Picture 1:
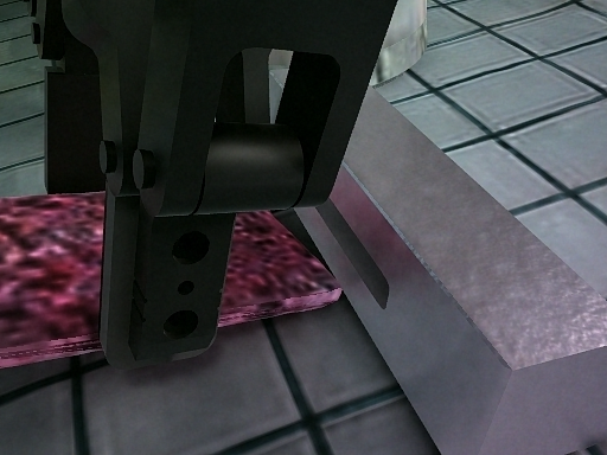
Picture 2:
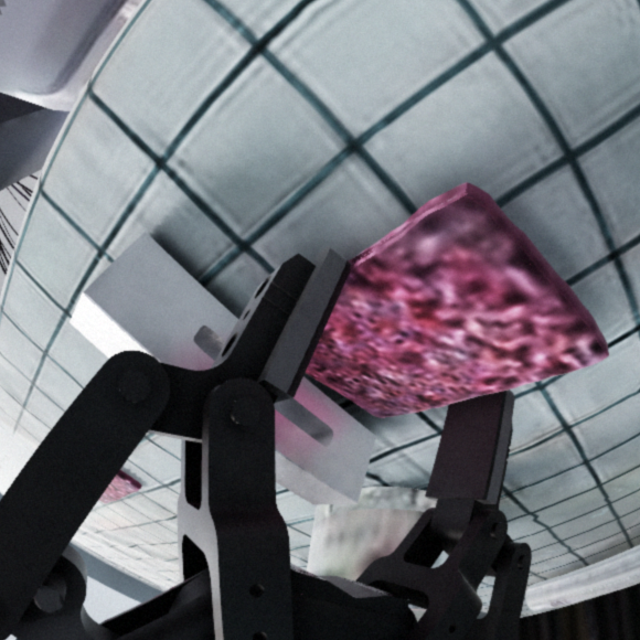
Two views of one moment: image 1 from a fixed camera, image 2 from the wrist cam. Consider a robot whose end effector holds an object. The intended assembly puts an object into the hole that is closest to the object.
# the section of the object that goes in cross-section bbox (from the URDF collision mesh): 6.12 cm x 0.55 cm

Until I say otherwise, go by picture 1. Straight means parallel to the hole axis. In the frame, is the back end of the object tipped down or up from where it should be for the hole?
up
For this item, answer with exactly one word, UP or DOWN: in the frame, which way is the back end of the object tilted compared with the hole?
UP
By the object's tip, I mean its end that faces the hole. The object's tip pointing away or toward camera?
away
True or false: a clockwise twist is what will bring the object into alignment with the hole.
True
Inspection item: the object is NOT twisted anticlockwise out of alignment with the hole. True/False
False
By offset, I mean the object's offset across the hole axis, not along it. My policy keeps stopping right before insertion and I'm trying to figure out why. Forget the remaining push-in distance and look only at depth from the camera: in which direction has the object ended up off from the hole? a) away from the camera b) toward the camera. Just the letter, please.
a
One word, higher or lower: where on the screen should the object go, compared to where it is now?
higher
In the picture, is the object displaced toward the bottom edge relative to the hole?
Yes
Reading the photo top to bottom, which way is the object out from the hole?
Toward the bottom
